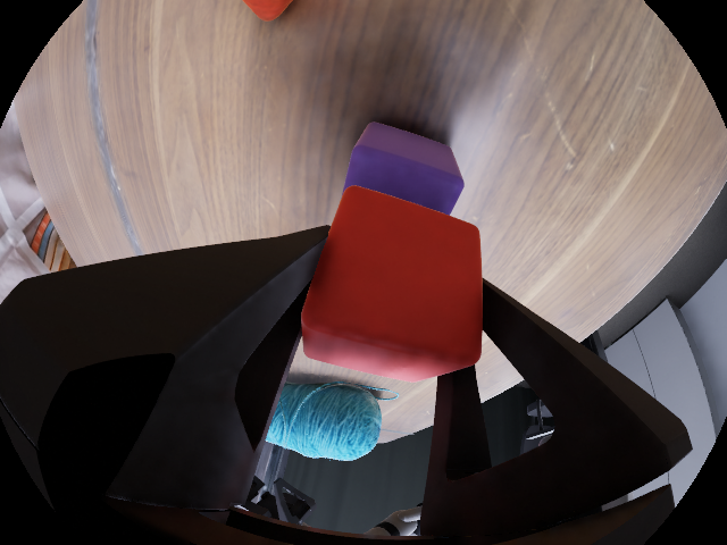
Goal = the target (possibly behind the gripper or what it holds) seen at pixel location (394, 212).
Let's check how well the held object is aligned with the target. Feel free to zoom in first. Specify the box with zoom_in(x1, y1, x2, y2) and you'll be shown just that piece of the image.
zoom_in(220, 80, 560, 420)
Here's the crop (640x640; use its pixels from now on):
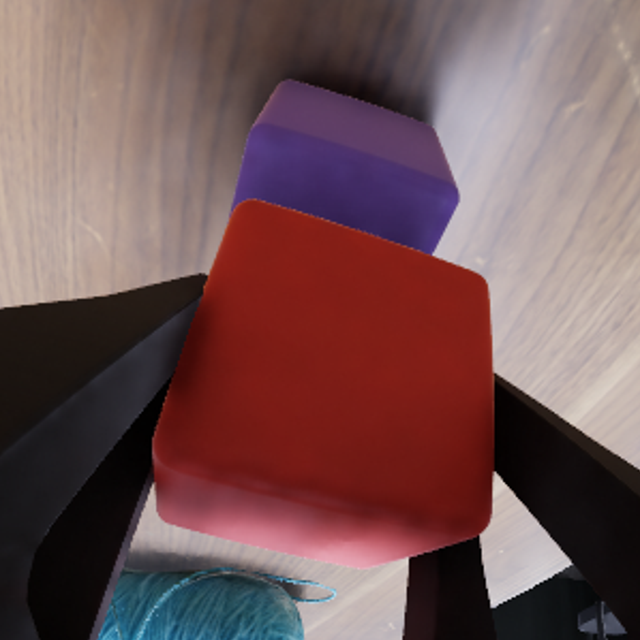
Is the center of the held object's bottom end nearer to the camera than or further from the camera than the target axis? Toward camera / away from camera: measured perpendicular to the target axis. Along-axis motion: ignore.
further
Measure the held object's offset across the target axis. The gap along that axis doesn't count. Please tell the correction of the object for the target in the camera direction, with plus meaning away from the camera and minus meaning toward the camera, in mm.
-2.7 mm
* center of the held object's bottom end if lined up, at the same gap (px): (322, 290)
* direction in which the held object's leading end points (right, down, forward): [0.20, -0.84, 0.50]
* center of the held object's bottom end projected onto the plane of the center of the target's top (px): (337, 261)
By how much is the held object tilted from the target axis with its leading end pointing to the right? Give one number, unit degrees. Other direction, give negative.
2.8
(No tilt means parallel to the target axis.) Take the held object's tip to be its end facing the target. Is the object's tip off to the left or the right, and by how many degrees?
The right, 2.8°
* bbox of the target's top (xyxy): [213, 128, 463, 345]
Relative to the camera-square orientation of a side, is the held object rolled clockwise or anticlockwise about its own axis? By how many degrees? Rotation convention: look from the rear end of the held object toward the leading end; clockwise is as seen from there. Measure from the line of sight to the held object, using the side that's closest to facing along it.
clockwise, 11.8°
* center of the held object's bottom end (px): (333, 304)
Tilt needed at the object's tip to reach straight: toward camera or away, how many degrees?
Away, 13.7°
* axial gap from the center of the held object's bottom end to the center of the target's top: 14.1 mm
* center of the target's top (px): (327, 249)
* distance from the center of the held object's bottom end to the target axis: 3.5 mm
